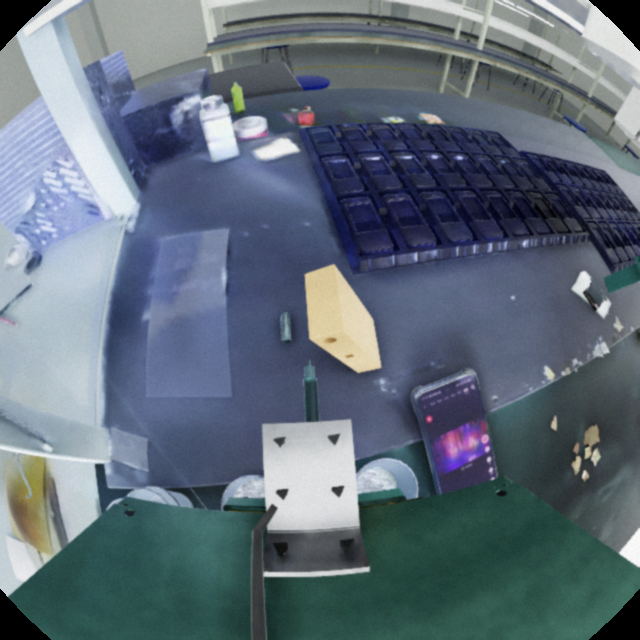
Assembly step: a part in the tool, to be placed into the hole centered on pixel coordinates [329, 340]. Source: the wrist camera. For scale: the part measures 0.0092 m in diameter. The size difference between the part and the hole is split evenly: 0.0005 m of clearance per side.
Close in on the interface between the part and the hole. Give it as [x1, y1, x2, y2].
[260, 320, 360, 420]
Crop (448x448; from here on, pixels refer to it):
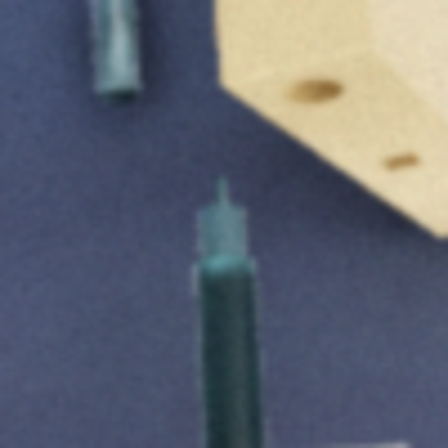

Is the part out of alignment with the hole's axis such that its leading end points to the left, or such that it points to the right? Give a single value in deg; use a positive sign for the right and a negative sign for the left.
1

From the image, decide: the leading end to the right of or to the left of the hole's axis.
left

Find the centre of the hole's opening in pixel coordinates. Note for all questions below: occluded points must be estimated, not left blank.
[312, 91]

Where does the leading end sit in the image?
[219, 175]

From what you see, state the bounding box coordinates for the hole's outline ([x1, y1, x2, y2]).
[280, 79, 343, 103]

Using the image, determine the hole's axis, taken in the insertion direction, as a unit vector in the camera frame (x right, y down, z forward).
[-0.09, -0.89, 0.44]

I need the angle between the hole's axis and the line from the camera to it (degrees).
68°

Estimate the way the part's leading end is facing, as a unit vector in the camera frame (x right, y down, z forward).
[-0.07, -0.90, 0.42]

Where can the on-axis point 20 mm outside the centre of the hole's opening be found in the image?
[325, 211]

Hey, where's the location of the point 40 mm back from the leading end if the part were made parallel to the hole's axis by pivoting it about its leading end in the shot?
[239, 433]

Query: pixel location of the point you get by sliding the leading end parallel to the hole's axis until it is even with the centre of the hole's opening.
[213, 97]
